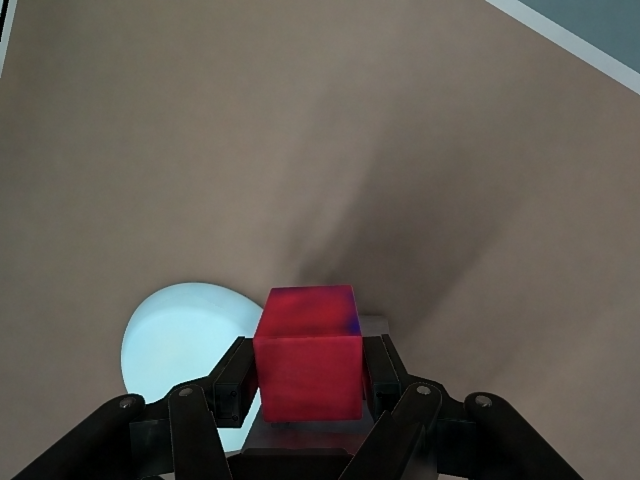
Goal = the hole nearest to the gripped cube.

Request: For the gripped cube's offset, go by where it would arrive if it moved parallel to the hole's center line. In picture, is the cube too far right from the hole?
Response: No

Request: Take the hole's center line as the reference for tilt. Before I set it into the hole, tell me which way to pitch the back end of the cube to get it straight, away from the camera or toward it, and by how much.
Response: Away from the camera by 5°

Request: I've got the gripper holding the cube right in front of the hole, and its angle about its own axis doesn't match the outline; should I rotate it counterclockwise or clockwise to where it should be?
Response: Rotate it 7° clockwise.

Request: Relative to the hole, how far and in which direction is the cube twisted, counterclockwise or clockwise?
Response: It's twisted 7° counterclockwise.

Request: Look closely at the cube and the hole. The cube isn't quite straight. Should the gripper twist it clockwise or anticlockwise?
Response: clockwise
